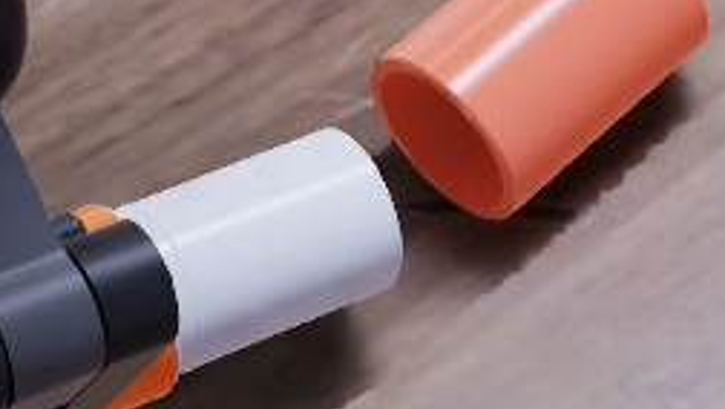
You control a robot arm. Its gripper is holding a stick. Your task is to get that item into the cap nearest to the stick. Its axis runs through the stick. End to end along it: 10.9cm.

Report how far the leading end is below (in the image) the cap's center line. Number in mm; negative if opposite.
-0.4
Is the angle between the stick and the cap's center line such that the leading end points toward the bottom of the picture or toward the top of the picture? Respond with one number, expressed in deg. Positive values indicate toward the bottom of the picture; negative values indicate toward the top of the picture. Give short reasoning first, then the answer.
Leading end at (356, 208)
20 mm back along its center line: (213, 265)
If it were straight, that would be at (237, 310)
The difference has a component of 49.8 px toward the top of the picture
At about 8.45 px/mm, that's 49.8 / 8.45 = 5.9 mm
Its rear end leans asin(5.9 / 20) = 17° that way, so its leading end points toward the bottom of the picture
So: +17
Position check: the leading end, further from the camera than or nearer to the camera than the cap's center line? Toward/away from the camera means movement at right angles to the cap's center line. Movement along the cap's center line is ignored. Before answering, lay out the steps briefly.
Leading end at (356, 208), cap at (441, 140)
Gap along the axis ≈ 15.3 mm
Pushed straight in, it lands at (445, 131)
Its miss has a component of 9.2 px nearer to the camera
Scale that way ≈ 3.15 px/mm
Offset = 9.2 / 3.15 = 2.9 mm
So: nearer
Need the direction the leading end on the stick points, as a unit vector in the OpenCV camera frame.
[0.84, -0.33, 0.44]
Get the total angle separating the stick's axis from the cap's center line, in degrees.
18 degrees
